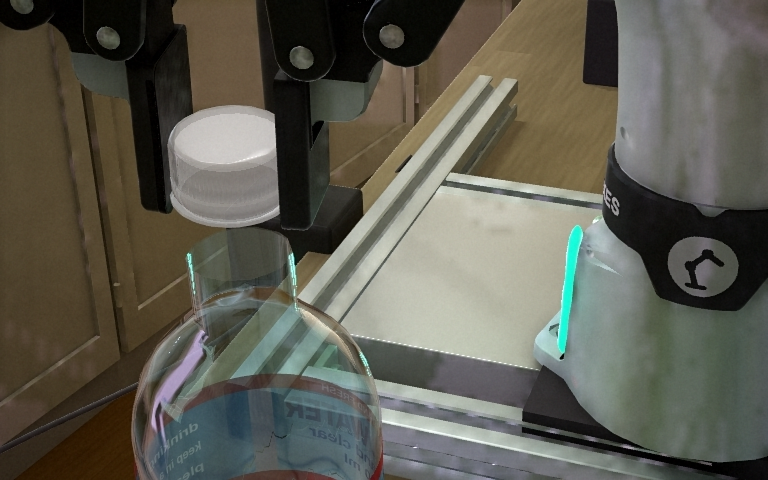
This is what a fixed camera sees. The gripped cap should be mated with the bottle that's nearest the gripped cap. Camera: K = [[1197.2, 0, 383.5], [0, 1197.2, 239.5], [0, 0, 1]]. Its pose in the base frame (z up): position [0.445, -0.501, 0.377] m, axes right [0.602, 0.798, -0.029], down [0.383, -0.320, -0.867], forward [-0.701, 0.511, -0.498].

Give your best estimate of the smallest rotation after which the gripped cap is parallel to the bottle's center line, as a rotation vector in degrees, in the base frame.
[-3, -6, 0]
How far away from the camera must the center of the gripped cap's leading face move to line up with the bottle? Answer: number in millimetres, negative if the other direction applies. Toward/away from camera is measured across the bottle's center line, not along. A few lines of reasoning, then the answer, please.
Leading end at (233, 190), bottle at (239, 252)
Gap along the axis ≈ 16.2 mm
Pushed straight on, it lands at (240, 253)
Its miss has a component of 0.3 px towards the camera
Scale that way ≈ 2.16 px/mm
Offset = 0.3 / 2.16 = 0.1 mm
Answer: 0.1
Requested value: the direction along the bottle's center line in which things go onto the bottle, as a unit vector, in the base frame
[0.00, 0.00, -1.00]
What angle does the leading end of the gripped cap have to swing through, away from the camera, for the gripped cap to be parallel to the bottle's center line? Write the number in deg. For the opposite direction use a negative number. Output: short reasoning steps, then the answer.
If it were straight, the gripped cap would be seen about 63° from end-on
It's seen about 56° from end-on
Its tail end leans 63 - 56 = 7° towards the camera, so its leading end points away from the camera
Answer: -7
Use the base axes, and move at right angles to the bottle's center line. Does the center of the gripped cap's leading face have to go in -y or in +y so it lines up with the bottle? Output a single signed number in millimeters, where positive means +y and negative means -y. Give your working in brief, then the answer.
Move right ≈ -0.2 mm, along [0.47, 0.88, 0.00]
Move away from the camera ≈ 0.1 mm, along [-0.88, 0.47, 0.00]
y: -0.2 × 0.88 + 0.1 × 0.47 = -0.1 mm
Answer: -0.1
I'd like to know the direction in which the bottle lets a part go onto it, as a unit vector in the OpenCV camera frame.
[0.03, 0.87, 0.50]
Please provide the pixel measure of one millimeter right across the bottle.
4.4
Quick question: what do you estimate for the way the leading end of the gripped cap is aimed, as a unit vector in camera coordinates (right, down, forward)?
[0.00, 0.80, 0.60]
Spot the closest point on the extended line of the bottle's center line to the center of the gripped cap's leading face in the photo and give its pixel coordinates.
(233, 190)
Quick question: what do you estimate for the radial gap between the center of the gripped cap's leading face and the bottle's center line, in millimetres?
0.2 mm
